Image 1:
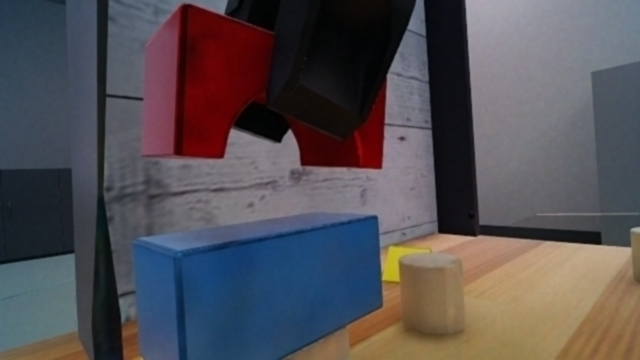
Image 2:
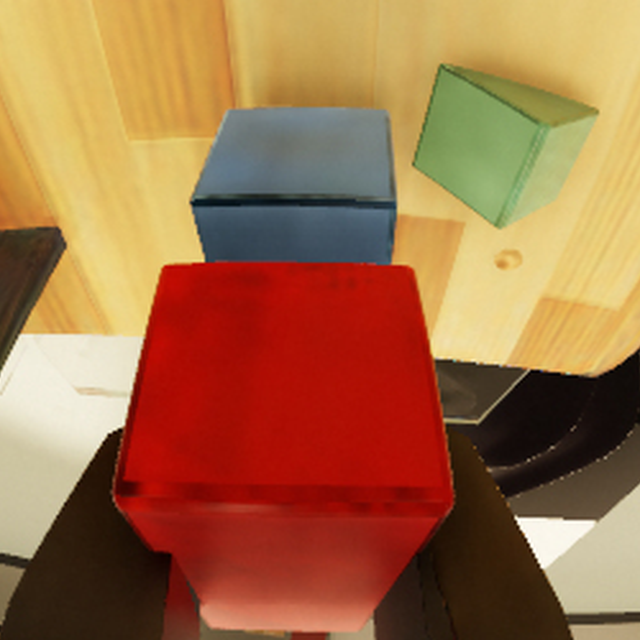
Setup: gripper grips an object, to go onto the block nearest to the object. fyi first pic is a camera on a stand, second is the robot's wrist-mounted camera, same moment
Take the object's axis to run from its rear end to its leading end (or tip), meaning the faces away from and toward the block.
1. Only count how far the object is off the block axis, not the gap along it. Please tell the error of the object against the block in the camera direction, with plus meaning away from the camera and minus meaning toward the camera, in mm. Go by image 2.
-2.5 mm
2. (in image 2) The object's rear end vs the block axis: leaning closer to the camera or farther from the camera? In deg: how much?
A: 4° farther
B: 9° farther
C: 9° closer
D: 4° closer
D
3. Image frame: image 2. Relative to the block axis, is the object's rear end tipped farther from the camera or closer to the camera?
Closer
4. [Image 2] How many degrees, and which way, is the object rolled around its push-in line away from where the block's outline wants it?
3° clockwise.
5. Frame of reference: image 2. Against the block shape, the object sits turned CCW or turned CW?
CW
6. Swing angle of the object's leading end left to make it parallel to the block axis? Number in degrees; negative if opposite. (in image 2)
-5
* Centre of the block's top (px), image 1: [269, 224]
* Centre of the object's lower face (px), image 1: [273, 163]
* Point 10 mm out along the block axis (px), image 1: [267, 188]
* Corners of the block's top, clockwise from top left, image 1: [130, 238], [315, 211], [380, 214], [174, 252]
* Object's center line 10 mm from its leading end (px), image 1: [274, 127]
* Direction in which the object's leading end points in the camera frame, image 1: [-0.05, 1.00, 0.02]
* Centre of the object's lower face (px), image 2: [288, 409]
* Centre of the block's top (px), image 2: [301, 335]
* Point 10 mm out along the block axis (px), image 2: [295, 382]
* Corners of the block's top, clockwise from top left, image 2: [183, 199], [400, 201], [372, 423], [243, 414]
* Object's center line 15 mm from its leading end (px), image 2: [286, 497]
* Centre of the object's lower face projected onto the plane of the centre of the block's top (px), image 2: [299, 326]
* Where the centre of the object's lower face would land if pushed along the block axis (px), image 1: [276, 223]
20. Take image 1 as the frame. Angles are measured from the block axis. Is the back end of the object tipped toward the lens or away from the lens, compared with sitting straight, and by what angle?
Toward the lens, 2°
